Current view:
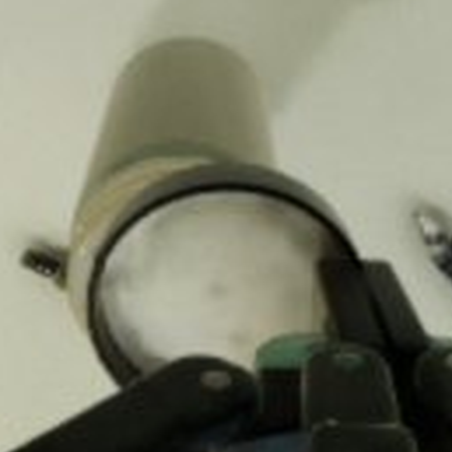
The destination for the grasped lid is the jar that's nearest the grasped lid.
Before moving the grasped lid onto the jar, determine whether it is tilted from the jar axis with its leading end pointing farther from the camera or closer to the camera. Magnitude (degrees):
Farther, 6 deg
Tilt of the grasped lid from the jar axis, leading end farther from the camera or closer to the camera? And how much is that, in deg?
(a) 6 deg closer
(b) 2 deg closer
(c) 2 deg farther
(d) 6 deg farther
d
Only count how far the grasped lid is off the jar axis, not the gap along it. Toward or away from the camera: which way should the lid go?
Away from the camera
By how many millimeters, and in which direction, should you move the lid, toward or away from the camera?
2.9 mm away from the camera
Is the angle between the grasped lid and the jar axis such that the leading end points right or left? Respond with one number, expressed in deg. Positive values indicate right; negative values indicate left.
0
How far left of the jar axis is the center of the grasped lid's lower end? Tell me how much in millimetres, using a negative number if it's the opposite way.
-9.8
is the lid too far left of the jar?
no
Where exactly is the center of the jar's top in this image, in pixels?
(177, 291)
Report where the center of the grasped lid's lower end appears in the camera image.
(227, 286)
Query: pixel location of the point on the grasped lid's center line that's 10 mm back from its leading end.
(228, 309)
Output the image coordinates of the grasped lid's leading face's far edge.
(226, 400)
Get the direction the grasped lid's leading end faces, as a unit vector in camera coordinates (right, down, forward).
[0.00, -0.38, 0.93]
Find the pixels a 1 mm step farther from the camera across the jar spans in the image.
4.4
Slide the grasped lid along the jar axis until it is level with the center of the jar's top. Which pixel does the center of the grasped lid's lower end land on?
(227, 279)
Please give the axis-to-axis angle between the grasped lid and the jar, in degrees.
6 deg
